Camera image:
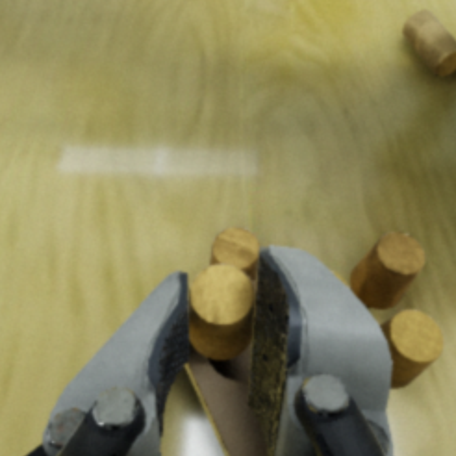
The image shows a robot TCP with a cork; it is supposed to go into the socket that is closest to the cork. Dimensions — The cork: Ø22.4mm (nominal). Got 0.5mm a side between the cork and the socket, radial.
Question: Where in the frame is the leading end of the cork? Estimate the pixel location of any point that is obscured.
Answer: (220, 325)
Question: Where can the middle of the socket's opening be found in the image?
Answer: (240, 343)
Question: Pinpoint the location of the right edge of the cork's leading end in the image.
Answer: (254, 328)
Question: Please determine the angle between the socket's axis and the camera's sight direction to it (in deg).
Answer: 16°
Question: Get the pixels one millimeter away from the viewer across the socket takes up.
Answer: 3.1
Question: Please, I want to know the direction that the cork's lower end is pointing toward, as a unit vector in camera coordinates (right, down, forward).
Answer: [-0.02, 0.53, 0.85]
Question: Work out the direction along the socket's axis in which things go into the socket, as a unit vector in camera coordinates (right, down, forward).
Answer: [-0.01, 0.54, 0.84]
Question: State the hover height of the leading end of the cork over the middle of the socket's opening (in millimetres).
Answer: 2.3 mm
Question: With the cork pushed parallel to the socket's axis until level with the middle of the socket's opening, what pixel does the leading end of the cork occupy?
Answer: (220, 327)
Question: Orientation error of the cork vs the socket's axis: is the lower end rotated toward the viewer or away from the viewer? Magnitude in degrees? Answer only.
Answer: Away, 1°
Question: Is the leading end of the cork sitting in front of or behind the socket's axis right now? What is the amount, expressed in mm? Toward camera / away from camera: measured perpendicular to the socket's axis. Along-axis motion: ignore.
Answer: Behind, 4.7 mm
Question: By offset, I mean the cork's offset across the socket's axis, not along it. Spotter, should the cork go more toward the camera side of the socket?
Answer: Yes
